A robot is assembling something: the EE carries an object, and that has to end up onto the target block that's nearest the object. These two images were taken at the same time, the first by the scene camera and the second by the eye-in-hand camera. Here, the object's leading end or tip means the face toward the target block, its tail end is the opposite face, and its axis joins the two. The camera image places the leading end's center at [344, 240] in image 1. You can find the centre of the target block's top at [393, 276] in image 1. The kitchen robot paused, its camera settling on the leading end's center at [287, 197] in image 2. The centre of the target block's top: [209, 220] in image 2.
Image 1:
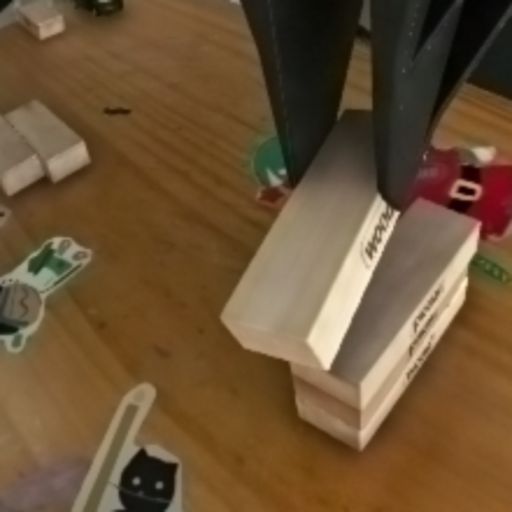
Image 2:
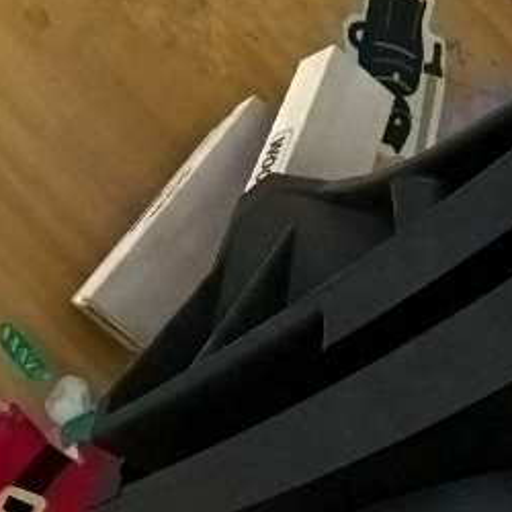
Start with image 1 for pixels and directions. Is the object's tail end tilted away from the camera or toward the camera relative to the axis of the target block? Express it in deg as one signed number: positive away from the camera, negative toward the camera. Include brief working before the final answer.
Leading end at [344, 240]
10 mm back along its center line: [333, 215]
If it were straight, that would be at [343, 211]
The difference has a component of 2.4 px toward the camera
At about 2.57 px/mm, that's 2.4 / 2.57 = 0.9 mm
Its tail end leans asin(0.9 / 10) = 5° that way, so its leading end points away from the camera
So: -5

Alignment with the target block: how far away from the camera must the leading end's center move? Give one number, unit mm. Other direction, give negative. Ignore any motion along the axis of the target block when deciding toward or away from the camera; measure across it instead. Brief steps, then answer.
Image 1: leading end at [344, 240], target block at [393, 276]
Image 2: leading end at [287, 197], target block at [209, 220]
Let g be the gap along the axis, d the offset away from image 1's camera, and s the offset to the right in image 1
s ≈ -14.1 mm
In image 1 it looks 9.1 mm out along the axis: 0.68 g + 0.73 d + 0.04 s = 9.1
In image 2 it looks 0.3 mm across the axis (down is positive): 0.91 d - 0.41 s = 0.3
Solving: g = 20.7 mm, d = -6.0 mm
So: 6.0

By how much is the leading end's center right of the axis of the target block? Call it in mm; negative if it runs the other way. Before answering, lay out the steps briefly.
Leading end at [344, 240], target block at [393, 276]
Gap along the axis ≈ 20.8 mm
Pushed straight on, it lands at [346, 291]
Its miss has a component of 47.6 px left
Scale that way ≈ 3.38 px/mm
Offset = 47.6 / 3.38 = 14.1 mm
So: -14.1

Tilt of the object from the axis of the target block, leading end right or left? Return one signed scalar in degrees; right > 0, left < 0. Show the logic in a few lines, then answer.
Leading end at [344, 240]
10 mm back along its center line: [333, 215]
If it were straight, that would be at [343, 211]
The difference has a component of 9.8 px left
At about 3.89 px/mm, that's 9.8 / 3.89 = 2.5 mm
Its tail end leans asin(2.5 / 10) = 14° that way, so its leading end points right
So: 14

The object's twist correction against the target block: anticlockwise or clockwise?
The twist correction is clockwise.

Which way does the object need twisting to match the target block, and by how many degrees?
Clockwise, 10°
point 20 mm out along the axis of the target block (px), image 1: [395, 227]
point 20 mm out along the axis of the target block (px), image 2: [232, 213]
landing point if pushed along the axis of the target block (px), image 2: [259, 206]
